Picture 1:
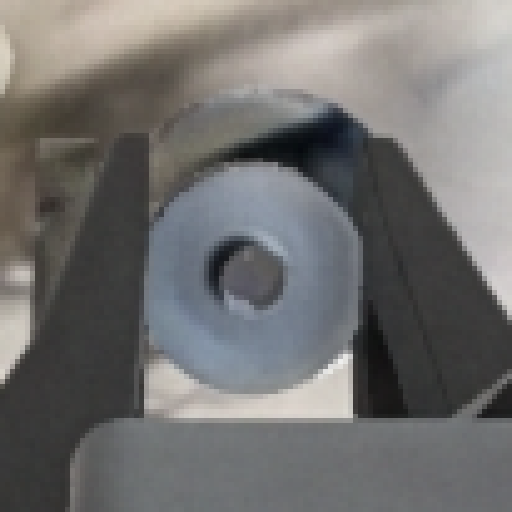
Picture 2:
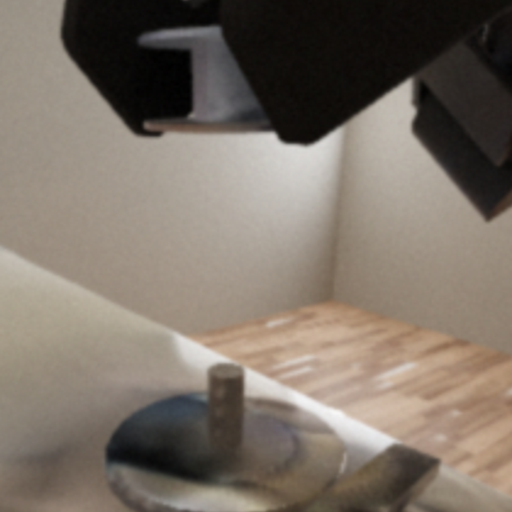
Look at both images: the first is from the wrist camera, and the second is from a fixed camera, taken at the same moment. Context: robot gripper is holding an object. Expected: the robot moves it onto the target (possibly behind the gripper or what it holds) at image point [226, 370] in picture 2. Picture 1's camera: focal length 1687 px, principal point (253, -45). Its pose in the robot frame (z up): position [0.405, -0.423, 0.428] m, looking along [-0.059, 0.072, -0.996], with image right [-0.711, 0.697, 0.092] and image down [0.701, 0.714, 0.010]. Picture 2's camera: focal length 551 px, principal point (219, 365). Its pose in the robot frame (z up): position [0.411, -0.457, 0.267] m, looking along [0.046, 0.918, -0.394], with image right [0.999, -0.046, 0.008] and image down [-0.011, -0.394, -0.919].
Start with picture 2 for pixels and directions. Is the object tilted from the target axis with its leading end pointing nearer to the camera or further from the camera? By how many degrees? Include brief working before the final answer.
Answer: If it were straight, the object would be seen about 90° from end-on
It's seen about 87° from end-on
Its rear end leans 90 - 87 = 3° nearer to the camera, so its leading end points further from the camera
Answer: Further, 3°
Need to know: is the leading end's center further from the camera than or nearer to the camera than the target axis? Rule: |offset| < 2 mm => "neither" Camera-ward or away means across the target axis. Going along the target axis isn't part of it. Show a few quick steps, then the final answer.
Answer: Picture 2: leading end at (238, 126), target at (226, 370)
Picture 1: leading end at (247, 268), target at (273, 257)
Let g be the gap along the axis, d the offset away from picture 2's camera, and s the offset to the right in picture 2
s ≈ 1.1 mm
In picture 2 it looks 27.2 mm out along the axis: 0.92 g + 0.4 d = 27.2
In picture 1 it looks -0.3 mm out along the axis: 0.21 g + 0.96 d + 0.2 s = -0.3
Solving: g = 32.9 mm, d = -7.7 mm
Answer: Nearer
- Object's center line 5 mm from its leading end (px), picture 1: (251, 275)
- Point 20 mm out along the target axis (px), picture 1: (293, 293)
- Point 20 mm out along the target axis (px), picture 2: (228, 233)
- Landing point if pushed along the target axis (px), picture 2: (233, 393)
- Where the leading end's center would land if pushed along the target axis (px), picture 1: (222, 212)
